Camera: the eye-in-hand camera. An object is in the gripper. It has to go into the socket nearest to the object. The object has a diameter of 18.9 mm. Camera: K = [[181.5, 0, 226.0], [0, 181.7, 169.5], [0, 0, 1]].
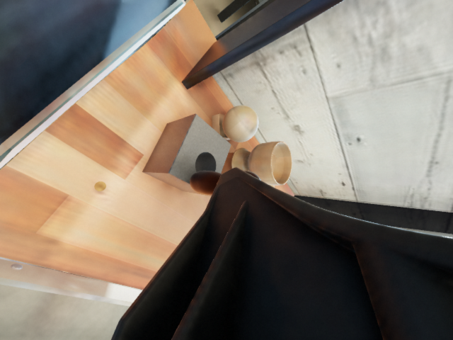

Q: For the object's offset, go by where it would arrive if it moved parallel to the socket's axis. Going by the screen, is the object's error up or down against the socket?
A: The error is down on the screen.
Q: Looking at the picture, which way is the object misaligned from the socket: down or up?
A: Down
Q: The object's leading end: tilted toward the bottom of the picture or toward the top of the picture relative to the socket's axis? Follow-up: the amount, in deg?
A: 0.7° down
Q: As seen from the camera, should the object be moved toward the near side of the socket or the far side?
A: far
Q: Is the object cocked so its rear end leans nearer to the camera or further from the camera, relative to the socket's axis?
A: Nearer
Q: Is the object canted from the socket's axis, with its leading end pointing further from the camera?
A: Yes
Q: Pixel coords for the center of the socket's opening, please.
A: (206, 165)
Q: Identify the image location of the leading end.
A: (198, 181)
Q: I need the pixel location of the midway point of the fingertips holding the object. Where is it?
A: (240, 179)
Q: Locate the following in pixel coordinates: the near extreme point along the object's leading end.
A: (189, 181)
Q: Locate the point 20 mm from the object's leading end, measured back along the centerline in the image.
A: (209, 182)
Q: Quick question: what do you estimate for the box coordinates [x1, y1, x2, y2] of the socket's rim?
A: [195, 152, 216, 178]
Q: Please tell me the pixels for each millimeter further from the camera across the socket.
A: 0.9
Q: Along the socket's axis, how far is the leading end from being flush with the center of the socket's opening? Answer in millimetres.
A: 4.7 mm
